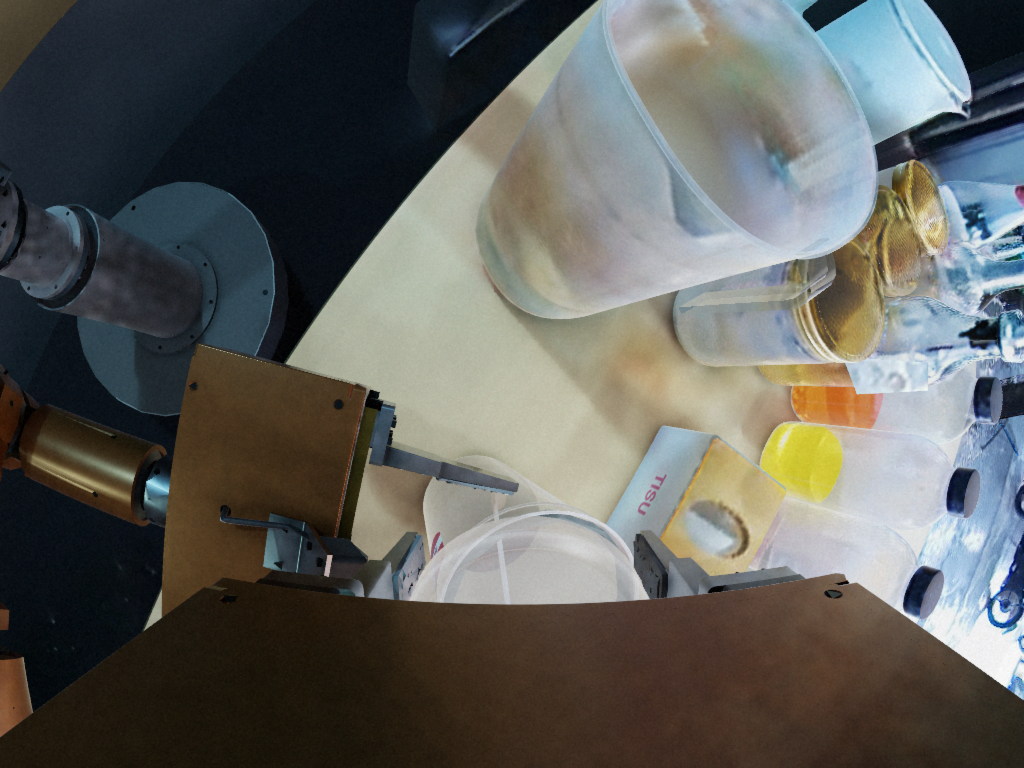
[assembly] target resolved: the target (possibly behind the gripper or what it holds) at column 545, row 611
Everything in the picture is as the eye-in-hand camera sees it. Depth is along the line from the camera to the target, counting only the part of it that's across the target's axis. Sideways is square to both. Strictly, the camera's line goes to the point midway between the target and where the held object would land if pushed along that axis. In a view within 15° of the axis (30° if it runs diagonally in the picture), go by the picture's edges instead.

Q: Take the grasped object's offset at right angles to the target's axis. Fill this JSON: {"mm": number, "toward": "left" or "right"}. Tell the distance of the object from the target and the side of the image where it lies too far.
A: {"mm": 10, "toward": "left"}
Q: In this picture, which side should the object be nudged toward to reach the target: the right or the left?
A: It should be nudged toward the right.
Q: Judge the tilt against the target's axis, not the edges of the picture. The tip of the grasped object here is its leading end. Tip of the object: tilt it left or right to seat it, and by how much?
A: Left by 13°
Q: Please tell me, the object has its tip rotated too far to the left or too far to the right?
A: Too far to the right.
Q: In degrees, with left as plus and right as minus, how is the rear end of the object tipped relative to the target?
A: +13°
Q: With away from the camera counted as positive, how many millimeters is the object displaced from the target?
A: -9 mm
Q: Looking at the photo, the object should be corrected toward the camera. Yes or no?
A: No
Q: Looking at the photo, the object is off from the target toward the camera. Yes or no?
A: Yes
